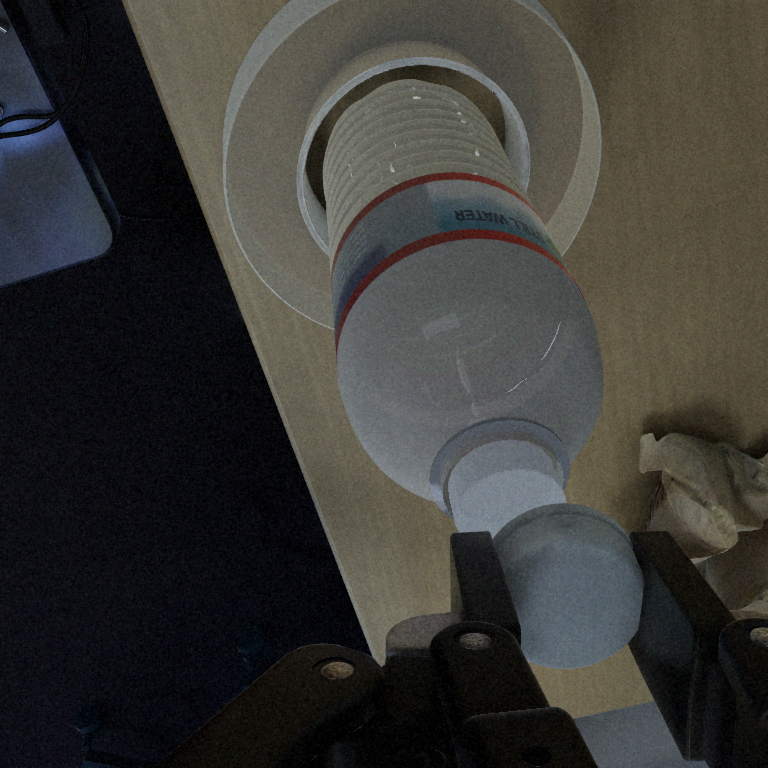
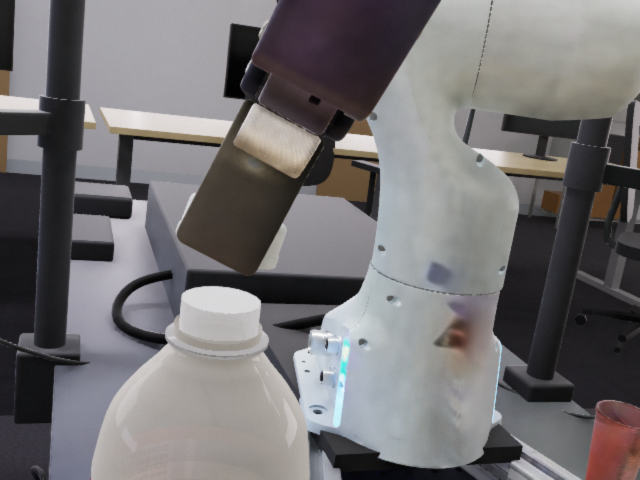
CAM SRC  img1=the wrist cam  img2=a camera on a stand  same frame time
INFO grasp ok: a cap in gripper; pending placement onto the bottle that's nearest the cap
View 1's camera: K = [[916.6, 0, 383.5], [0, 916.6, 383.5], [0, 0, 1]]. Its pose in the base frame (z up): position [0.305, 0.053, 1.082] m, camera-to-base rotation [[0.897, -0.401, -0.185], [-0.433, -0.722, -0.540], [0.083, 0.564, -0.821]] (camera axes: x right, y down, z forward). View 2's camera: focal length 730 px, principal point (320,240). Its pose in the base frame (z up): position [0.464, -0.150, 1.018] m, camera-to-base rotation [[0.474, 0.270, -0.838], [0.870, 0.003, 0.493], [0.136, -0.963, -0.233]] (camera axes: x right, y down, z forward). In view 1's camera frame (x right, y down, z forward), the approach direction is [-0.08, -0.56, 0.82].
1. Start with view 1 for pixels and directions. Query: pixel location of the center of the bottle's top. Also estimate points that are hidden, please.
(510,513)

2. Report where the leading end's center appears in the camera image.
(558,570)

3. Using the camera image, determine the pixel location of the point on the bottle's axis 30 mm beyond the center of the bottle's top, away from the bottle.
(545,633)

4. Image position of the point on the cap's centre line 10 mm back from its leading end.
(568,602)

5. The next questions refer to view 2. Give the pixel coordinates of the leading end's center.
(225,249)

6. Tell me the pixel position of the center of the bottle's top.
(221,298)

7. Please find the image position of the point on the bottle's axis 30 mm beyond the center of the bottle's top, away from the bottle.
(233,194)

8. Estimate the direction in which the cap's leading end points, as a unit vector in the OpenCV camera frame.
[-0.36, 0.93, 0.12]

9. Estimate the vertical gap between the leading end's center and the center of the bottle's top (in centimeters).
1.59 cm

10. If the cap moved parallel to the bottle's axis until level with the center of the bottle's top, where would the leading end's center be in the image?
(219,305)

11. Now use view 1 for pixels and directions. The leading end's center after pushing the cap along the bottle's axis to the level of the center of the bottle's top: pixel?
(539,511)

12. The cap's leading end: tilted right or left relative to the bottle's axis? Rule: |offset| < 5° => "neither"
neither

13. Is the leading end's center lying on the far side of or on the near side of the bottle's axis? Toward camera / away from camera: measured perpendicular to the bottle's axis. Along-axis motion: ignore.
far side

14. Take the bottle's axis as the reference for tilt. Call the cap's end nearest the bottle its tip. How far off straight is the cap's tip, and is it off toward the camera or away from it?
14°, away from the camera

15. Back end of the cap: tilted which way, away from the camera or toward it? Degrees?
Toward the camera, 14°

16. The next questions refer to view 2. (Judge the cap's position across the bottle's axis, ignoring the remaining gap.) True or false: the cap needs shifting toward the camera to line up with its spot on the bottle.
False

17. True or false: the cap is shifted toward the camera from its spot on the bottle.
True

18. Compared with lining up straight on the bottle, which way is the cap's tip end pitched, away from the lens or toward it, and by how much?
Toward the lens, 4°

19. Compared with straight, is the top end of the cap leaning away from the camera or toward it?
Away
